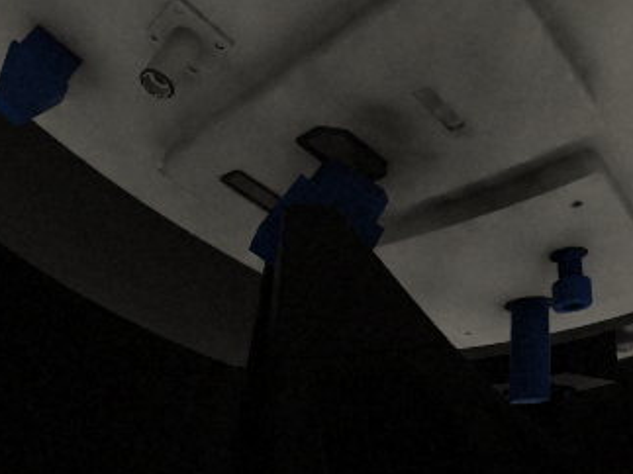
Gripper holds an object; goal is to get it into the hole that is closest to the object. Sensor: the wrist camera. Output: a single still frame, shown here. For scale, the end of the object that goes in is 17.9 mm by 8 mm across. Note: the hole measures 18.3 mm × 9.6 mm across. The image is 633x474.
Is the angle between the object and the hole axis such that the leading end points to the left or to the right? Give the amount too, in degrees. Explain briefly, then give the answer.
Leading end at [355, 182]
10 mm back along its center line: [336, 211]
If it were straight, that would be at [347, 218]
The difference has a component of 13.2 px to the left
At about 4.5 px/mm, that's 13.2 / 4.5 = 2.9 mm
Its back end leans asin(2.9 / 10) = 17° that way, so its leading end points to the right
Answer: 17° right

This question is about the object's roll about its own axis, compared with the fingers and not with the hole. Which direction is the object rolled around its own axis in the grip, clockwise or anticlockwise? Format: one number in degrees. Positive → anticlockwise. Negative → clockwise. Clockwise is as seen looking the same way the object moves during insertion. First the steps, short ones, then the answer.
Across its leading end, its midline runs from [323, 161] to [386, 203]
Square in the fingers, that would run from [323, 162] to [387, 202]
So it's rolled about 2° clockwise
Answer: -2

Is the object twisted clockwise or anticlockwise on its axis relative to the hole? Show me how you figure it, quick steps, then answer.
Across its leading end, its midline runs from [323, 161] to [386, 203]
Matched to the hole, that would run from [332, 154] to [377, 209]
So it's rolled about 25° anticlockwise
Answer: Anticlockwise

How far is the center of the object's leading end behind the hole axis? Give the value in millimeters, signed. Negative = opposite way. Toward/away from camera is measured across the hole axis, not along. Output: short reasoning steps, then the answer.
Leading end at [355, 182], hole at [346, 156]
Gap along the axis ≈ 5.3 mm
Pushed straight in, it lands at [358, 165]
Its miss has a component of 6.1 px away from the viewer
Scale that way ≈ 2.42 px/mm
Offset = 6.1 / 2.42 = 2.5 mm
Answer: 2.5

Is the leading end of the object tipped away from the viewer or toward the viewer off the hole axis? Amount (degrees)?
8° away

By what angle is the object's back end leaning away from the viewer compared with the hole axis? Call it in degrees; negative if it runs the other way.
-8
